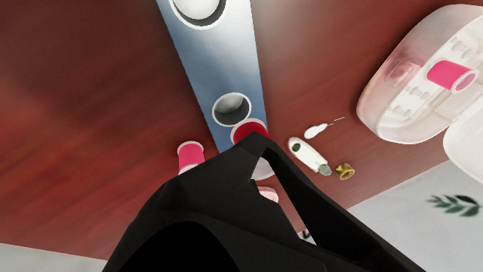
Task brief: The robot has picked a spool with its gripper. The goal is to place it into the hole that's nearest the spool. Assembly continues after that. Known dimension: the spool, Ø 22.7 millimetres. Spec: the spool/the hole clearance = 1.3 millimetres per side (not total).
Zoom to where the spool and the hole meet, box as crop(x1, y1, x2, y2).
crop(160, 90, 280, 210)
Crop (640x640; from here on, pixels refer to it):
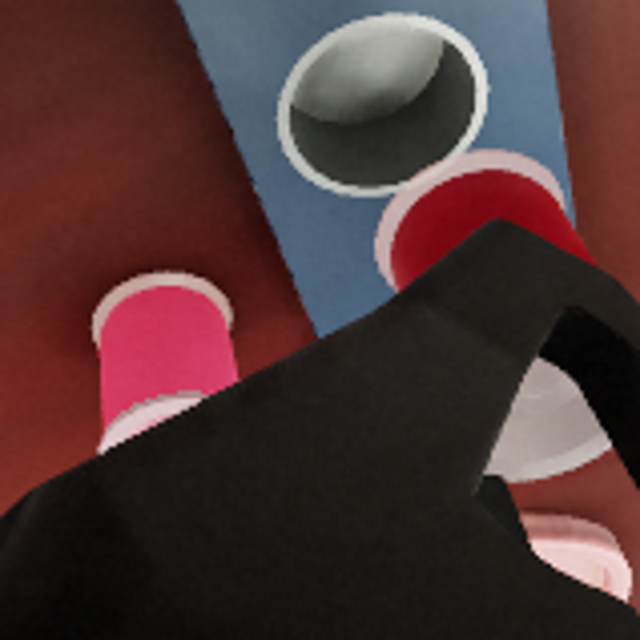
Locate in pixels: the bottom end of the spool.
[469, 228]
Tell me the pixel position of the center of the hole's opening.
[384, 111]
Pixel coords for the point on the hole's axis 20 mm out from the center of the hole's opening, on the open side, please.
[424, 205]
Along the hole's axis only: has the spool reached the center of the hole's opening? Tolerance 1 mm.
No
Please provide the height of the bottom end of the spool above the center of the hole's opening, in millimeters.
25.2 mm
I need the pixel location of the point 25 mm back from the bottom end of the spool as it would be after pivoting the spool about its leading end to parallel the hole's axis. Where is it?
[543, 388]
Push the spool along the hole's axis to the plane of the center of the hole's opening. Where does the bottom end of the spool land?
[414, 107]
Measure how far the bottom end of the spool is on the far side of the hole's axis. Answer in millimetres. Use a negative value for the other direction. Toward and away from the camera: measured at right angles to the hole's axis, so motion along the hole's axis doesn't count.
1.4
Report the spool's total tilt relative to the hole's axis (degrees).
0°
